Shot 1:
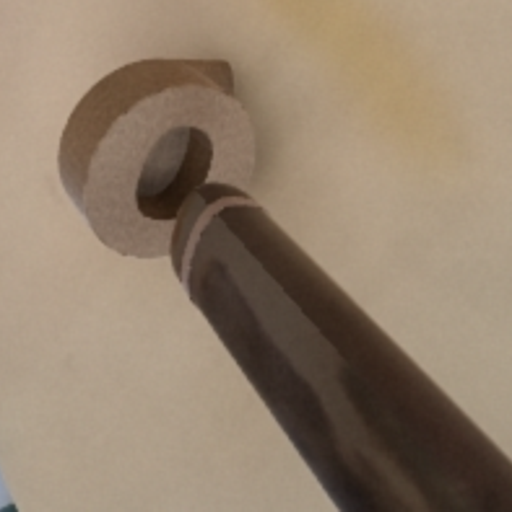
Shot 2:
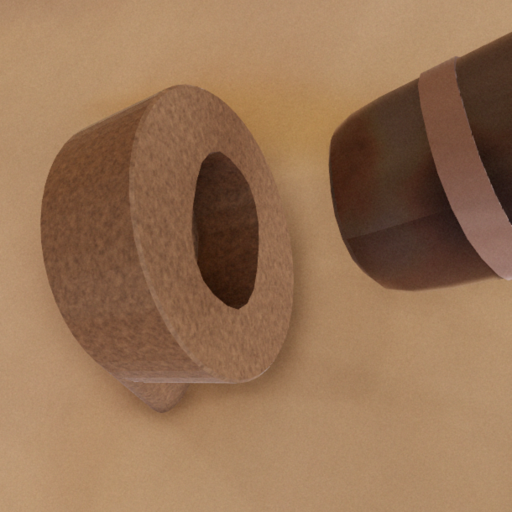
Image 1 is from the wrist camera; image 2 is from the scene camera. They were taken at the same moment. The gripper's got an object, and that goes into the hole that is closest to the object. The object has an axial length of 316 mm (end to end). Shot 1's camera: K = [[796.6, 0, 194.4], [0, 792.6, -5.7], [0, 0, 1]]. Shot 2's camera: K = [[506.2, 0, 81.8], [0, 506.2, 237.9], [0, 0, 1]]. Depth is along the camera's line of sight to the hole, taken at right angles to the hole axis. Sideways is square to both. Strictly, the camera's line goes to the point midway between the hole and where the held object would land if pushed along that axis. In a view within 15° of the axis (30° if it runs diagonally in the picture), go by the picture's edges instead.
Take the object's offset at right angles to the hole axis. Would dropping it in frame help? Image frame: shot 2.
No
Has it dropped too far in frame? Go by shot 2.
Yes
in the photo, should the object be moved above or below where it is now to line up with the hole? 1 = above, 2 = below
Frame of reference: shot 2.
1
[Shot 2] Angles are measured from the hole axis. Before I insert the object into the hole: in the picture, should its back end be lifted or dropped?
Dropped
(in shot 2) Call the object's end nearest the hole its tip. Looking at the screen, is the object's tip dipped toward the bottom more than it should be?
Yes
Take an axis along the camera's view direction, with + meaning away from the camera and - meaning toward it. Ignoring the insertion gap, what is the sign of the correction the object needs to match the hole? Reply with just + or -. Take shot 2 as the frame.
+
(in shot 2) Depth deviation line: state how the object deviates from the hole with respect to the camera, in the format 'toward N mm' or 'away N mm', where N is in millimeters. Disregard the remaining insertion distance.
toward 4.2 mm
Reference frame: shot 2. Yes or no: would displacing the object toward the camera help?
No
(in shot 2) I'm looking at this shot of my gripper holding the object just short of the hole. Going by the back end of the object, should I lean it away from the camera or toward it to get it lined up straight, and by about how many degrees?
Away from the camera, 5.2°
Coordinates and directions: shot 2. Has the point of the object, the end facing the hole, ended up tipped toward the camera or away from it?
Away from it
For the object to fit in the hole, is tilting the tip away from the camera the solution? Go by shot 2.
No
